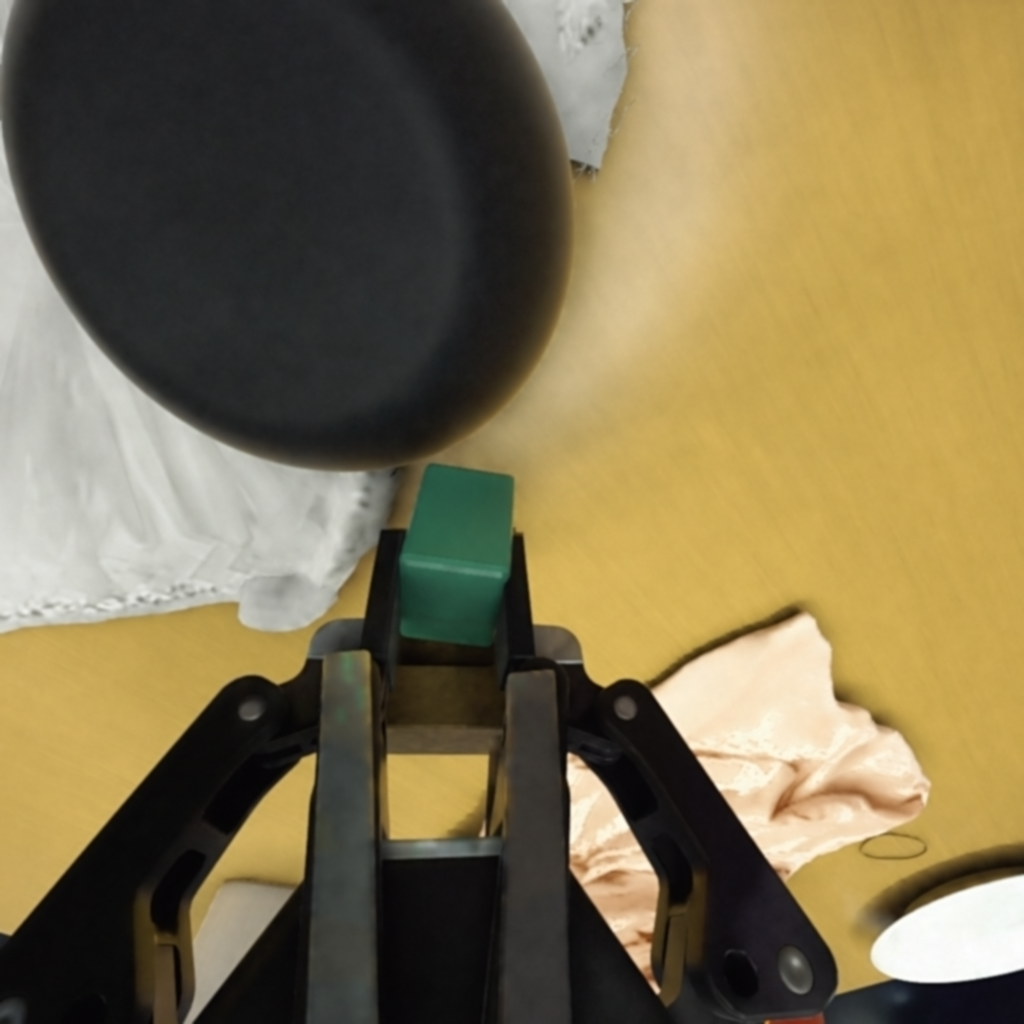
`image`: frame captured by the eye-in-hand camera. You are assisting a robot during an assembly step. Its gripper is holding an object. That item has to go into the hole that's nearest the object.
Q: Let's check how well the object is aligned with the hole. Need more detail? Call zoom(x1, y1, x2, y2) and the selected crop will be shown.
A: zoom(330, 480, 630, 780)
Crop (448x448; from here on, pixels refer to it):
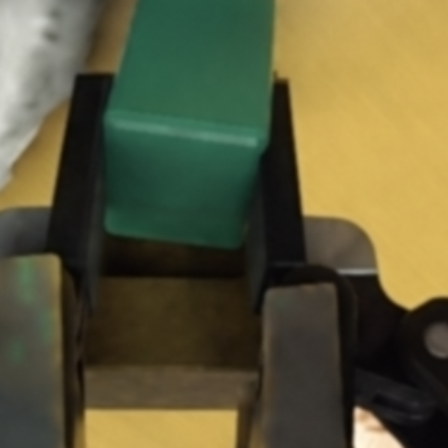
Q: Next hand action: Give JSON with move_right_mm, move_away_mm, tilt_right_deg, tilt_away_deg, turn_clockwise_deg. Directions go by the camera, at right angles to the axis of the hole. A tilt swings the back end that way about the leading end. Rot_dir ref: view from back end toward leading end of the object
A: {"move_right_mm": -2.3, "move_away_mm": -1.4, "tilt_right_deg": -6, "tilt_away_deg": -4, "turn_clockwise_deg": -4}
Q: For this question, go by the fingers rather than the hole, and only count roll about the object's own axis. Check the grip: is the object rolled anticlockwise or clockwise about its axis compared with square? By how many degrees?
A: 6° clockwise
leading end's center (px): (186, 165)
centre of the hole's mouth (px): (176, 182)
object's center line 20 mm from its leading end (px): (193, 107)
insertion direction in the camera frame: [-0.07, 0.66, 0.75]
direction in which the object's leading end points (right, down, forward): [-0.16, 0.71, 0.68]
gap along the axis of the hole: 4.7 mm
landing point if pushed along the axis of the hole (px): (186, 176)
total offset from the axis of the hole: 2.7 mm
